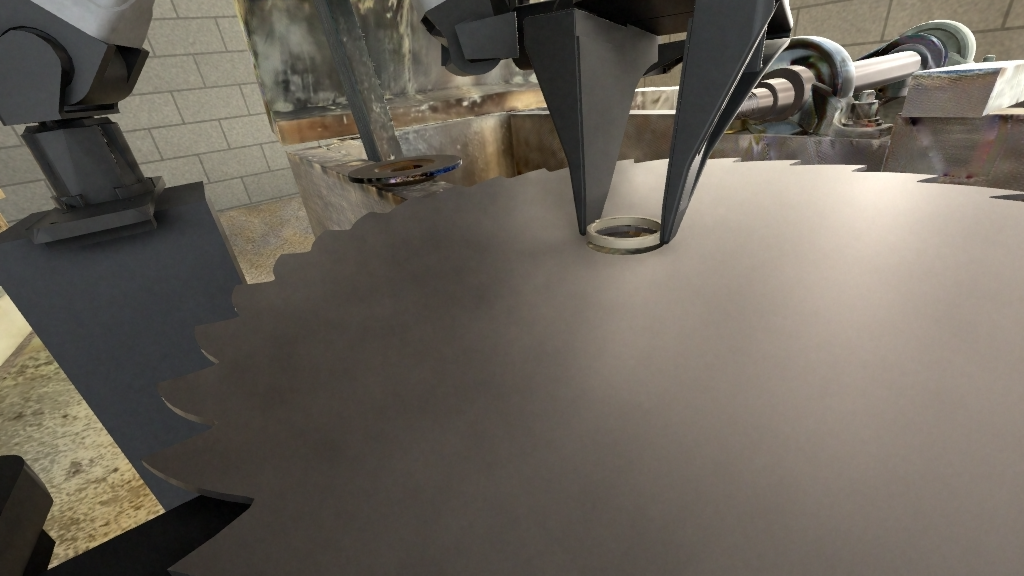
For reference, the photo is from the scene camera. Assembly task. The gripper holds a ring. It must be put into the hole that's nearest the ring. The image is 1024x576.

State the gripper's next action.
It's lined up and straight, so slide it straight in.
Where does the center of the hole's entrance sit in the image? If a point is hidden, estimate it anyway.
(625, 239)
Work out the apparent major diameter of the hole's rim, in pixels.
81
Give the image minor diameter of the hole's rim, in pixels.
29
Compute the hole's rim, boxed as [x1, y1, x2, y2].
[585, 226, 666, 254]
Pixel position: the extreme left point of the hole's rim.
(585, 240)
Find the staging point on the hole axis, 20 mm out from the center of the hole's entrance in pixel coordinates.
(625, 188)
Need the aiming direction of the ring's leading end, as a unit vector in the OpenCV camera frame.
[0.09, 0.90, 0.42]
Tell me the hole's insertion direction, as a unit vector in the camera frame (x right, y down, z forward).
[0.11, 0.89, 0.45]
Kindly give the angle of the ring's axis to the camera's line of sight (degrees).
71
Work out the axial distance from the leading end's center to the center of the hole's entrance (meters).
0.0018
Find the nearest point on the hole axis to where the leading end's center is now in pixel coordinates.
(625, 235)
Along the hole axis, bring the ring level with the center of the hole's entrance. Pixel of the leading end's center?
(625, 239)
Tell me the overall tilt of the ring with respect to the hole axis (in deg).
2
